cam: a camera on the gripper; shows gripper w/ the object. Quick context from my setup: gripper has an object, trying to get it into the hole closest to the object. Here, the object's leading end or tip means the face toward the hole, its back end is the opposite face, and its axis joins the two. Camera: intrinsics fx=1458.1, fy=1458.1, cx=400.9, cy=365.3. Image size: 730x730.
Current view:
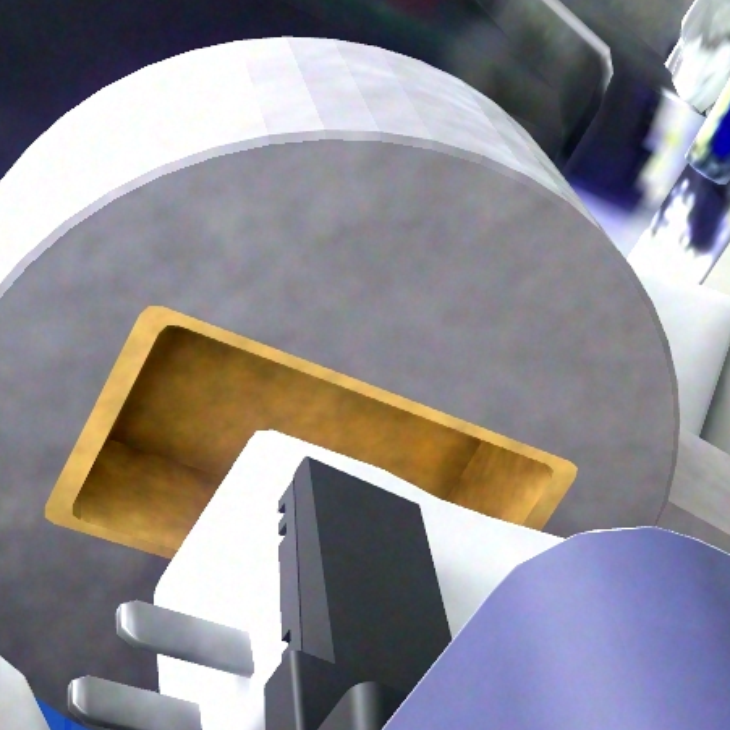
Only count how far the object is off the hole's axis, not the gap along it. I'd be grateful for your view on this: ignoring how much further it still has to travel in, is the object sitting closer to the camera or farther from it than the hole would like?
farther

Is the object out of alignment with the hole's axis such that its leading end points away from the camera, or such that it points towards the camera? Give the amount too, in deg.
6° towards

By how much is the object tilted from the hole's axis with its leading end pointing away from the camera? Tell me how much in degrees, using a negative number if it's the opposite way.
-6

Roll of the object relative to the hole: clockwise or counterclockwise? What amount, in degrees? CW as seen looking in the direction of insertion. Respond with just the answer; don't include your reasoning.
2° clockwise

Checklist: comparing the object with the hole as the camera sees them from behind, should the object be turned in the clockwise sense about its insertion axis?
No
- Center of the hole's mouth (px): [320, 491]
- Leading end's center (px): [399, 569]
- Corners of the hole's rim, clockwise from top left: [164, 320], [559, 467], [451, 634], [66, 516]
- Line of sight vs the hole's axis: 35°
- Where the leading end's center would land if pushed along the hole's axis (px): [385, 525]
